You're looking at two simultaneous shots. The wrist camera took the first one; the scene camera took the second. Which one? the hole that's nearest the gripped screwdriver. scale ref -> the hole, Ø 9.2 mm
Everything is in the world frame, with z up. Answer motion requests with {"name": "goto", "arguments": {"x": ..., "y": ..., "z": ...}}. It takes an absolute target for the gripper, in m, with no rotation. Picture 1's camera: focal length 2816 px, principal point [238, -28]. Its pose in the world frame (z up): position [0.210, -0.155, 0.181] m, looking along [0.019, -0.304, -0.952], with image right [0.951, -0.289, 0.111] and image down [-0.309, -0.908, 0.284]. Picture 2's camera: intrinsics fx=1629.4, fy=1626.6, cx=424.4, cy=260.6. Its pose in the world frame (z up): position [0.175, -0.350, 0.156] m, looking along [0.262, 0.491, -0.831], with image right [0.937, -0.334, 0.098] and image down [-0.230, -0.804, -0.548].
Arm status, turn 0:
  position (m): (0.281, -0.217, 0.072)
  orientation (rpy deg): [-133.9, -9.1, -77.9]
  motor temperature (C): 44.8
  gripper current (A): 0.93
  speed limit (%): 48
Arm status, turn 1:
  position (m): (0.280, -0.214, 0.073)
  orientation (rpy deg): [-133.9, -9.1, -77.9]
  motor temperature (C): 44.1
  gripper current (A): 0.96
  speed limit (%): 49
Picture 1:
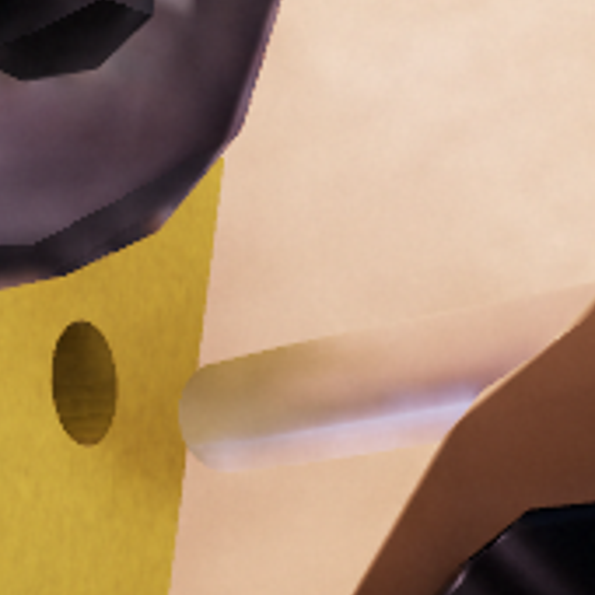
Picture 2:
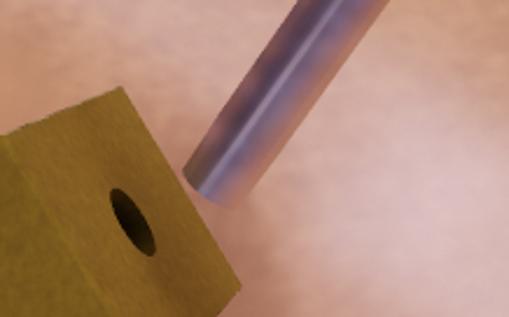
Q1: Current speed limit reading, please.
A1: 49%
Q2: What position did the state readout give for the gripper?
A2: (0.280, -0.214, 0.073)
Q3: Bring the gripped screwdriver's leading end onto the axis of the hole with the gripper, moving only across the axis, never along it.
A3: {"name": "goto", "arguments": {"x": 0.281, "y": -0.211, "z": 0.072}}
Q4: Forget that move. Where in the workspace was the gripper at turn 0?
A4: (0.281, -0.217, 0.072)
